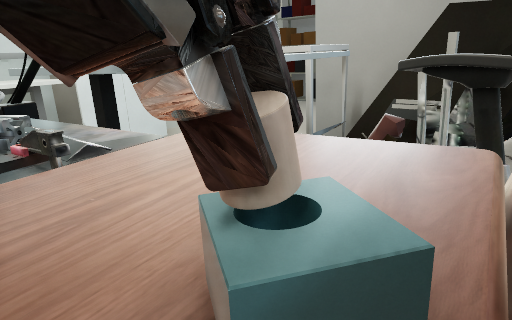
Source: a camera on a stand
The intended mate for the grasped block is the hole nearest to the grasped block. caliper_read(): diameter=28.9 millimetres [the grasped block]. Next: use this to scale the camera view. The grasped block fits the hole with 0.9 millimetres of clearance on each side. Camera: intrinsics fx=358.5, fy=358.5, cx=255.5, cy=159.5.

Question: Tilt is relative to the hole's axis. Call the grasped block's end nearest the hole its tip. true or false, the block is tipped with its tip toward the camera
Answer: false

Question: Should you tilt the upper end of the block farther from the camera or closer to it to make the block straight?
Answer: farther

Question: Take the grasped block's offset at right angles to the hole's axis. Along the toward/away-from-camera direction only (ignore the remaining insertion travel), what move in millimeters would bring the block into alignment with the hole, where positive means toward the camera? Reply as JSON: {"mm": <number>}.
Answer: {"mm": 2.0}

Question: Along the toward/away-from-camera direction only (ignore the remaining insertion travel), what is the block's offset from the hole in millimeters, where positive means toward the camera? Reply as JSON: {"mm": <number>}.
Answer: {"mm": -2.0}

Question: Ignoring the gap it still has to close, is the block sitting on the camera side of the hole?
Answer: No

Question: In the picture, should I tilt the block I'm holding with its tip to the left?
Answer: Yes

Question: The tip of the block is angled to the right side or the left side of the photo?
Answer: It is angled to the right side.

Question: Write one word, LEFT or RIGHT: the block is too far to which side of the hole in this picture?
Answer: LEFT

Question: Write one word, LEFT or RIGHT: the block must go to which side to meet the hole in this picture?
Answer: RIGHT
